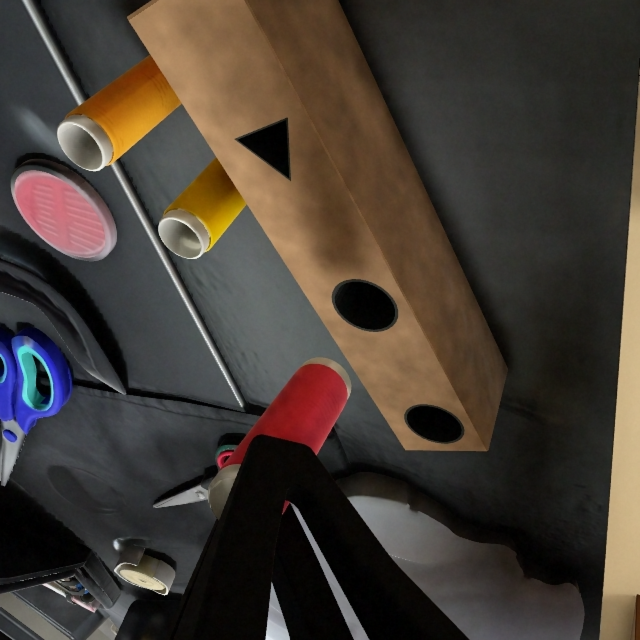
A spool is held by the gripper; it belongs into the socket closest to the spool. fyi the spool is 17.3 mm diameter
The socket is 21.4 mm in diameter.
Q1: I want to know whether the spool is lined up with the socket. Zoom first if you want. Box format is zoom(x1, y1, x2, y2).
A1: zoom(170, 230, 470, 530)
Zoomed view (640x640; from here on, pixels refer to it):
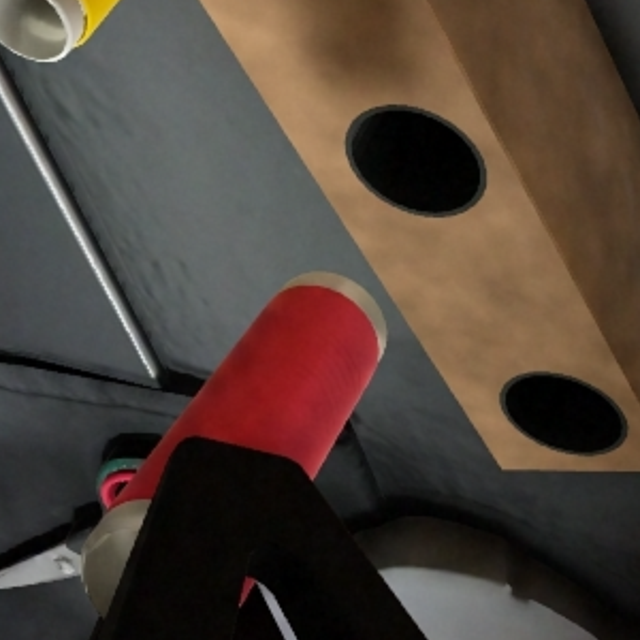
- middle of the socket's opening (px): (414, 163)
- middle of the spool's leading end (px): (329, 324)
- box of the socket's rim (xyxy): [351, 110, 480, 212]
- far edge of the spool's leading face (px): (306, 367)
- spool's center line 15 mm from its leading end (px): (293, 379)
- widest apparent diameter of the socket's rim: 136 px
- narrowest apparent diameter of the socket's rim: 92 px
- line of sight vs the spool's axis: 35°
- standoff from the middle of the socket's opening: 35 mm
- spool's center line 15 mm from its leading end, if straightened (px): (288, 407)
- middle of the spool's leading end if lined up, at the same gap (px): (333, 326)
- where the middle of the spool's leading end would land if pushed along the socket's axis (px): (411, 161)

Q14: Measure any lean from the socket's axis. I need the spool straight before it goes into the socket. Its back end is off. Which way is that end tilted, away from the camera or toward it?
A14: Toward the camera.

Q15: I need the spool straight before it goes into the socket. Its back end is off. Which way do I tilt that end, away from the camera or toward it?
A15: Away from the camera.
